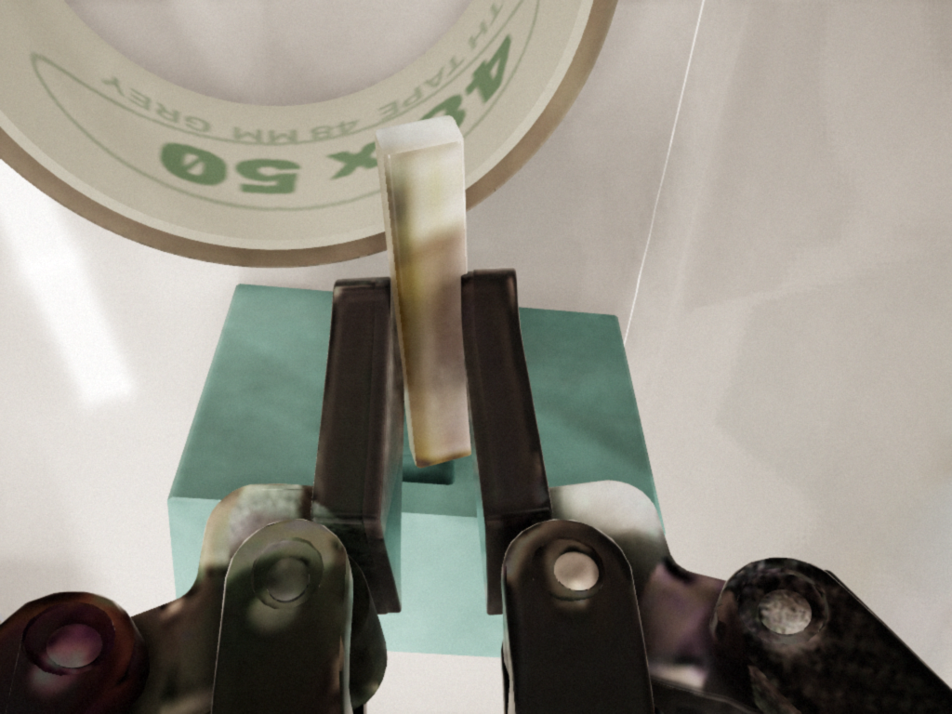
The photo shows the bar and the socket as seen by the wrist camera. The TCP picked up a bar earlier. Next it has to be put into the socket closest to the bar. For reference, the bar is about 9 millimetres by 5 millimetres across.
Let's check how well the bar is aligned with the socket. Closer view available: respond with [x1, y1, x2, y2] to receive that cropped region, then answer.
[300, 290, 620, 610]
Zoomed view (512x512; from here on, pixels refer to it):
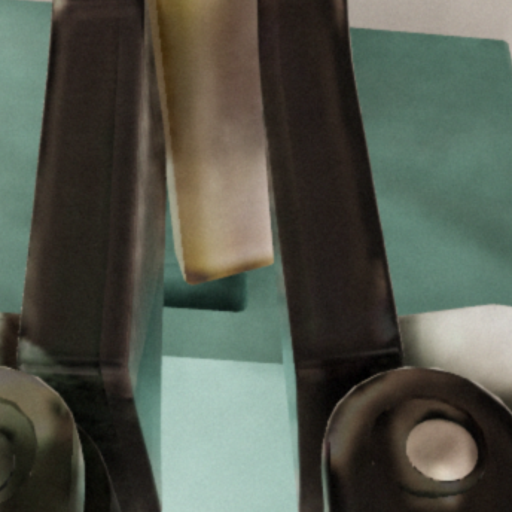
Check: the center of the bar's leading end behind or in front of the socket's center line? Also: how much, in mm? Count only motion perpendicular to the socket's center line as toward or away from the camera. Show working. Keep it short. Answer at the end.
Leading end at (226, 256), socket at (195, 286)
Gap along the axis ≈ 6.7 mm
Pushed straight in, it lands at (219, 308)
Its miss has a component of 18.6 px toward the viewer
Scale that way ≈ 7.05 px/mm
Offset = 18.6 / 7.05 = 2.6 mm
=> in front, 2.6 mm
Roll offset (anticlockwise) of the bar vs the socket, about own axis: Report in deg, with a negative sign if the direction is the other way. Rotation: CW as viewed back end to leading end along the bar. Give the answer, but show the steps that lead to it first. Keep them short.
Across its leading end, its midline runs from (179, 268) to (272, 244)
Matched to the socket, that would run from (178, 257) to (274, 255)
So it's rolled about 17° anticlockwise
=> 17
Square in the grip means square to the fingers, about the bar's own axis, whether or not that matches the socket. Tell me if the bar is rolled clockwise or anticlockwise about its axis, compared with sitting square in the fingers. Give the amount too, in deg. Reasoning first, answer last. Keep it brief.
Across its leading end, its midline runs from (179, 268) to (272, 244)
Square in the fingers, that would run from (178, 258) to (274, 254)
So it's rolled about 15° anticlockwise
=> anticlockwise, 15°
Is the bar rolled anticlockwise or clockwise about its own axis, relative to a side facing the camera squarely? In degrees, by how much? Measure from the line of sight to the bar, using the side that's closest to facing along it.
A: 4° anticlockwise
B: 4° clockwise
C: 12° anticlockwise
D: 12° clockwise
C
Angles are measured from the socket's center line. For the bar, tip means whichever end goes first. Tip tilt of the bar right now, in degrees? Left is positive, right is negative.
-6°
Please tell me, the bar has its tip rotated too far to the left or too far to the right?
Too far to the right.
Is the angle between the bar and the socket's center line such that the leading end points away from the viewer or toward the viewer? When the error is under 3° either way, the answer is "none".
away
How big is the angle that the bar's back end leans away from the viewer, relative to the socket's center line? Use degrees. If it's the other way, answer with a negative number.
-14
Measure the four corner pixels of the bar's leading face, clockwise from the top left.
(173, 247), (264, 224), (279, 265), (186, 289)
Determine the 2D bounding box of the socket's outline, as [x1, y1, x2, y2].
[140, 261, 247, 312]
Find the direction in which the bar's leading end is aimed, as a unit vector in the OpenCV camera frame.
[0.02, 0.64, 0.77]
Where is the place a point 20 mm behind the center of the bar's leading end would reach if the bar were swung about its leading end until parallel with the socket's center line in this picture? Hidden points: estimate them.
(246, 84)
